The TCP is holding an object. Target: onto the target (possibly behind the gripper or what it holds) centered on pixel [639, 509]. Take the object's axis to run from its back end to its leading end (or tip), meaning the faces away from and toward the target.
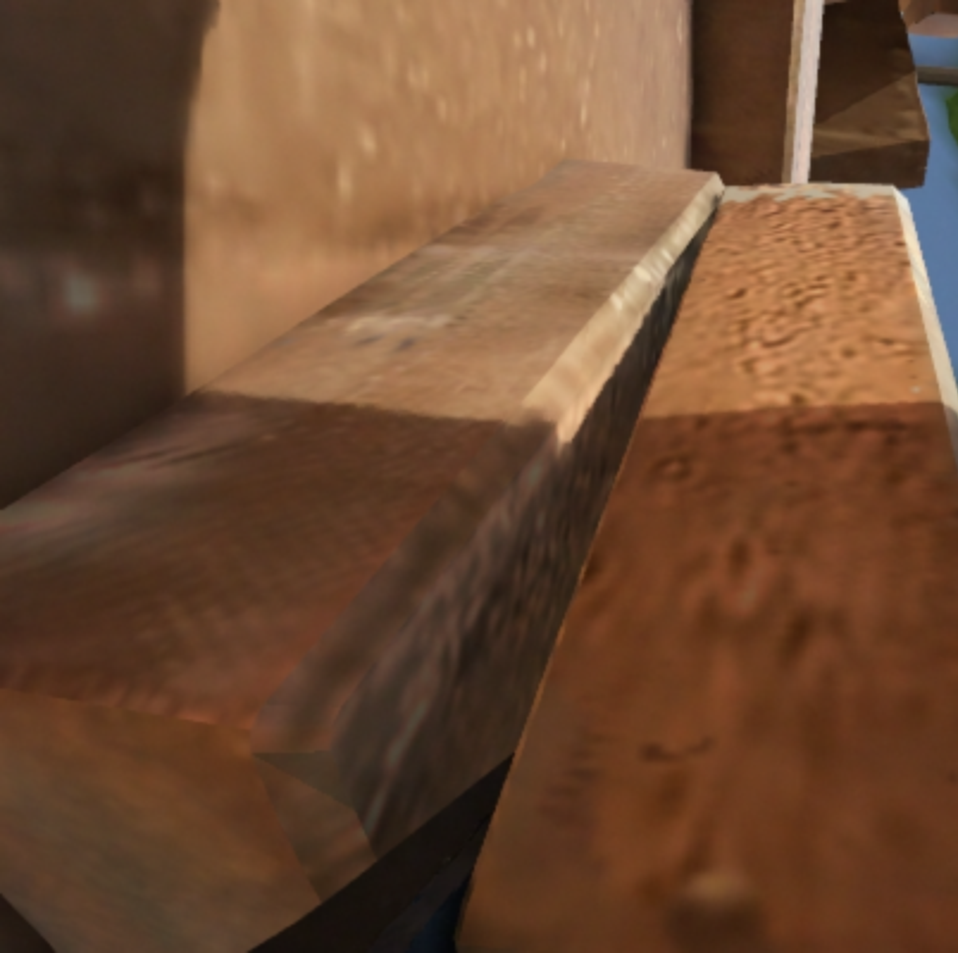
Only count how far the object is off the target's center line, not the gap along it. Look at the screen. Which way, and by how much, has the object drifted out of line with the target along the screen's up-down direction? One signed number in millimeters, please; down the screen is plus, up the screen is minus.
+8.2 mm
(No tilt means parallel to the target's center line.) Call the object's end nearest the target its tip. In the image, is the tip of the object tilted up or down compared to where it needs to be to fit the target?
down
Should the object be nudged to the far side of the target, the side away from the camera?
Yes
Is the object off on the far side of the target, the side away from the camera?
No
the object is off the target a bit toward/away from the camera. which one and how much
toward, 5.6 mm
